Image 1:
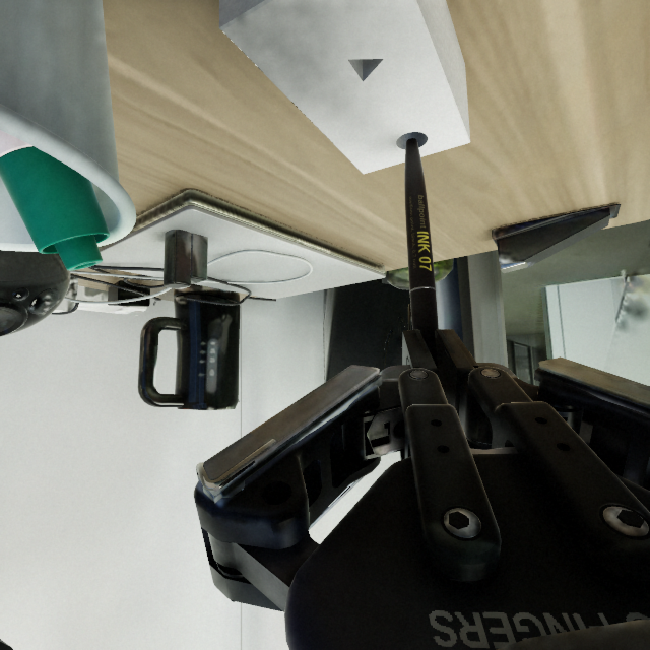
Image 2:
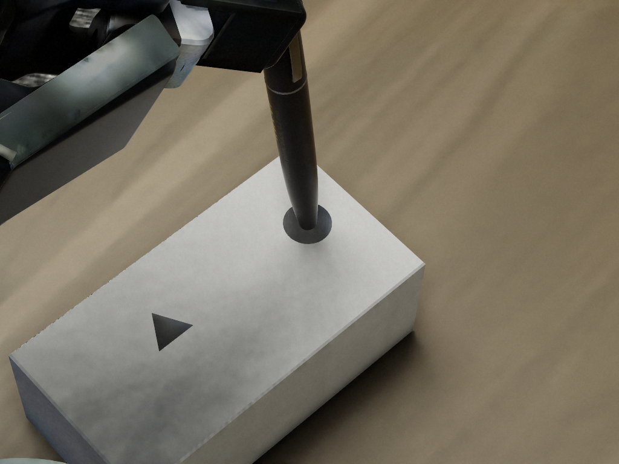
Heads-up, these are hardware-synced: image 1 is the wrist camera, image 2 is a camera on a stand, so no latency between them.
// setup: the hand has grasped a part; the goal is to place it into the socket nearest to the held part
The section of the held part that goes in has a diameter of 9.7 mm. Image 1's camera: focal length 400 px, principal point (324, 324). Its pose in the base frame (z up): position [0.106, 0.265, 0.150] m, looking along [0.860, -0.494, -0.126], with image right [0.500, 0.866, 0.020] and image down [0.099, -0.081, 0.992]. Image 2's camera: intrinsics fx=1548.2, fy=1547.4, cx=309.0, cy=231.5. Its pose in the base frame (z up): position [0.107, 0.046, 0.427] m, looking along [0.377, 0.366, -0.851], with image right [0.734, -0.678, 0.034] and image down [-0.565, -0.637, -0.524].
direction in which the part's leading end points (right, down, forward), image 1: [-0.01, -0.97, 0.24]
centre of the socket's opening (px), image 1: (411, 141)
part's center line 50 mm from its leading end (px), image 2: (293, 128)

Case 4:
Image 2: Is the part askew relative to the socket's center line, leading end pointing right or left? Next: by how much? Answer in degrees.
right, 6°
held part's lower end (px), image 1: (411, 142)
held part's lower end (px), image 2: (307, 222)

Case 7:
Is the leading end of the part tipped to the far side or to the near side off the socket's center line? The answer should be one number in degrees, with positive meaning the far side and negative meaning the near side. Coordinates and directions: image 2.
2

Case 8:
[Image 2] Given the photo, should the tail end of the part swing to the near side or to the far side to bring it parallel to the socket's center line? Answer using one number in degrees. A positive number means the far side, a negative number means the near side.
2
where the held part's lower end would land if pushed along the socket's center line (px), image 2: (307, 223)
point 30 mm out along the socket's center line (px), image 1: (414, 202)
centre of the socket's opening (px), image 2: (307, 222)

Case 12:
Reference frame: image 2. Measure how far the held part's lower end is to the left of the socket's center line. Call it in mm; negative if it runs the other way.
0
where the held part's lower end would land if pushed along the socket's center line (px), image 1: (411, 141)

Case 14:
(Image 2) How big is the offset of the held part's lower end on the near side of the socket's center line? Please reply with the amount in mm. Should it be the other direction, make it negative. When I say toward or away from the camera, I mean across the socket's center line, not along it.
0
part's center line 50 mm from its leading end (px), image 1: (418, 240)
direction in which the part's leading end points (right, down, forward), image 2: [0.07, 0.49, 0.87]
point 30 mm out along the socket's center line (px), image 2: (311, 165)
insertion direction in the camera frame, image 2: [-0.03, 0.52, 0.85]

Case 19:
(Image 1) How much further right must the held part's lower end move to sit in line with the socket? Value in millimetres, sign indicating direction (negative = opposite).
0
